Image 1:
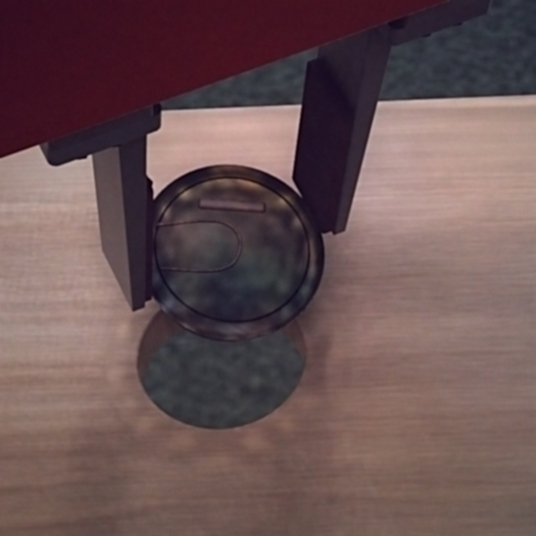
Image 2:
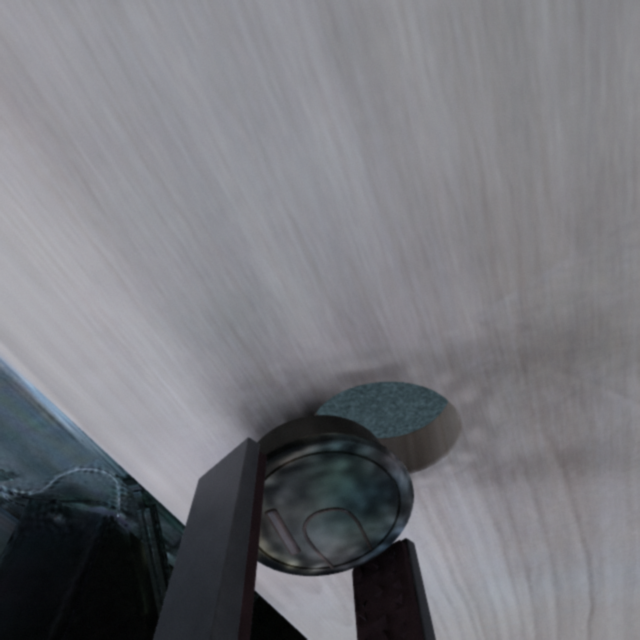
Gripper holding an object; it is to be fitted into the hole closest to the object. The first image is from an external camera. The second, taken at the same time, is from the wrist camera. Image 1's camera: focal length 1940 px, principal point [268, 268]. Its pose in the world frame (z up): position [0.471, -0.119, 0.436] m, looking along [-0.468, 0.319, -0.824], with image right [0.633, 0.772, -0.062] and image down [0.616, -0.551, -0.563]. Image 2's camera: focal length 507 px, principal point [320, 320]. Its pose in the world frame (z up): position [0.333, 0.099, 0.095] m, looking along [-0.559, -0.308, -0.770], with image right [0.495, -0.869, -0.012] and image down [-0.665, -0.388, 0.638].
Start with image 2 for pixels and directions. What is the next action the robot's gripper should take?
Swing the object's rear end 8.9 degrees left and 14.7 degrees away from the camera, pivoting on its leading end. Shift the object 20.6 mm right and 4.5 mm toward the camera. Then push it straight in.
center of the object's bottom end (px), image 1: [225, 267]
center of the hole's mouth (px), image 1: [221, 354]
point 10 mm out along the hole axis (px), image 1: [217, 334]
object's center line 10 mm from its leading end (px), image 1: [230, 253]
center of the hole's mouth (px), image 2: [384, 434]
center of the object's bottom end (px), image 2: [315, 475]
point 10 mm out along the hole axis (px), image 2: [387, 463]
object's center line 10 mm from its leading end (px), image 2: [319, 500]
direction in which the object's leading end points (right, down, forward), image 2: [-0.13, -0.41, 0.90]
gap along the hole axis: 10.4 mm
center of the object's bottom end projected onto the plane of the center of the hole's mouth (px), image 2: [316, 445]
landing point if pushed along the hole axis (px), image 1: [228, 288]
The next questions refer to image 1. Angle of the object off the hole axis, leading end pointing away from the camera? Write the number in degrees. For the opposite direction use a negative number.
14.5
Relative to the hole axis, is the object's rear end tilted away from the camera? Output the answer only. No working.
no
